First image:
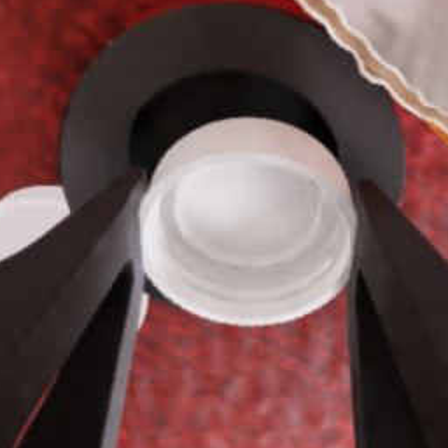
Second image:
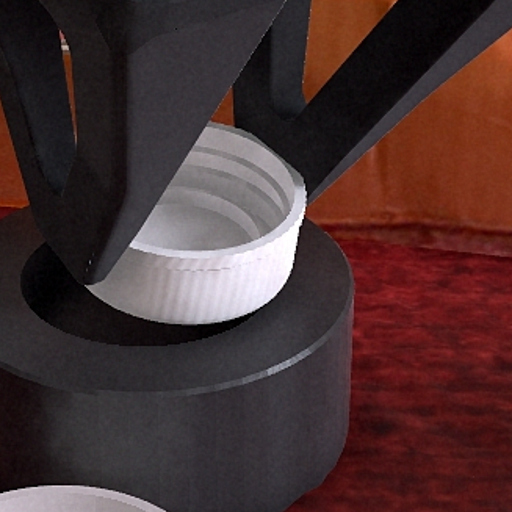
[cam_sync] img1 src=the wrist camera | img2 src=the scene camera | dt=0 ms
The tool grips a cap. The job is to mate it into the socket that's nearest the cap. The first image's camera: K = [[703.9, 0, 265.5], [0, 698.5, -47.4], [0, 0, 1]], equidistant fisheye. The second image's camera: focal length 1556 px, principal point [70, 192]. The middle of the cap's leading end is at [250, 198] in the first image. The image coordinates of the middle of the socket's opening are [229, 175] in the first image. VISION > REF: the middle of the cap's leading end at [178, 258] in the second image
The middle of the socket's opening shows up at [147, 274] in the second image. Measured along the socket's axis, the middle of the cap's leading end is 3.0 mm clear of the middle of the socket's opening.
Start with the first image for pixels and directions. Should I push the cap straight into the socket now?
Not yet. Tilt the cap's tail end 9° towards the camera, pivoting on its leading end. Shift the cap 4 mm left and 3 mm towards the camera. Then slide it straight in.
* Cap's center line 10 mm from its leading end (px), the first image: [247, 233]
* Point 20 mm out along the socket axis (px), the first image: [220, 228]
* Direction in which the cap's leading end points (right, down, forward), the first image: [0.02, -0.24, 0.97]
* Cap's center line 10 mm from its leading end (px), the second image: [183, 204]
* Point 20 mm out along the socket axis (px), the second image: [143, 156]
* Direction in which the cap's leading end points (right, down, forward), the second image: [-0.03, 0.81, 0.58]
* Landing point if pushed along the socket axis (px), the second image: [179, 275]
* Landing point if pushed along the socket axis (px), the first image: [251, 191]
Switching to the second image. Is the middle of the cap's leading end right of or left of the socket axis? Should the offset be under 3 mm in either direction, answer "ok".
Right
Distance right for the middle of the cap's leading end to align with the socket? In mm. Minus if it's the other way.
-5
